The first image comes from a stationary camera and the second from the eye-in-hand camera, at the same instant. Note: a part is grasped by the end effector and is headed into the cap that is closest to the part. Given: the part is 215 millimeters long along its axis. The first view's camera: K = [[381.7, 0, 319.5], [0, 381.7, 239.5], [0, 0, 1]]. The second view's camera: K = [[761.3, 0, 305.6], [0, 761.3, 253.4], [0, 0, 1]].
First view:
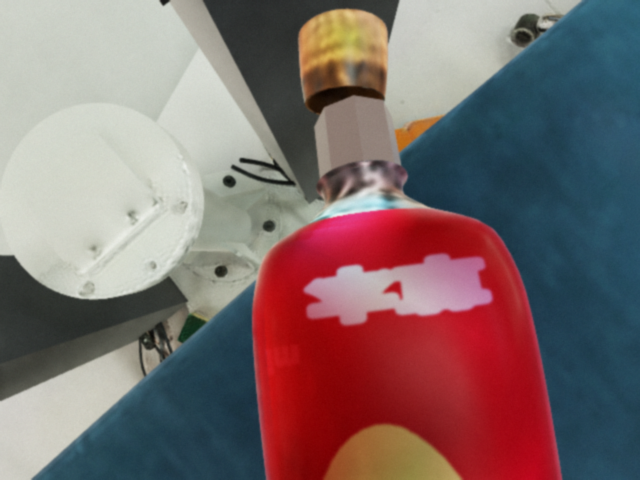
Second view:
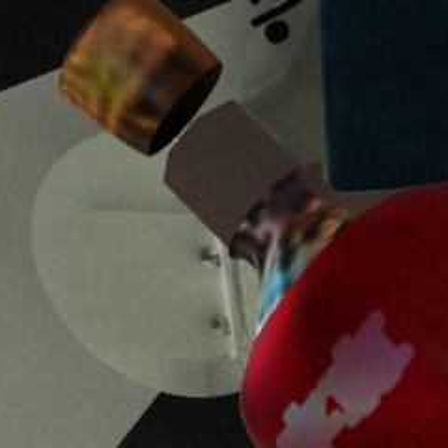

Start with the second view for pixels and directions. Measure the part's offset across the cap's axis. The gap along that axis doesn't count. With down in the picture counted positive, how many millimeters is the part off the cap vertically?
2.9 mm
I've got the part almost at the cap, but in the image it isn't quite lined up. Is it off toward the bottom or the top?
bottom
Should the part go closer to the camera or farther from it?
Farther
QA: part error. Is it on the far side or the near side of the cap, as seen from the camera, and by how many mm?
Near side, 9.5 mm
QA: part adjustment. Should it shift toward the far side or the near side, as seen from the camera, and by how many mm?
Far side, 9.5 mm
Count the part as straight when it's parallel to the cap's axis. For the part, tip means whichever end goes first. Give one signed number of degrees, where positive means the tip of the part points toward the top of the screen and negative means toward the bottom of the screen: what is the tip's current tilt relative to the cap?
5
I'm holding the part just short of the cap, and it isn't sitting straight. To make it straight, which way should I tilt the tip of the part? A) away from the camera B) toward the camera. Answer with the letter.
B
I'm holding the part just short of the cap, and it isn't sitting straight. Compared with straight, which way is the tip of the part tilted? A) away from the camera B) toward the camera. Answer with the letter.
A
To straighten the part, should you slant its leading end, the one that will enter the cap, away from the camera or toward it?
toward
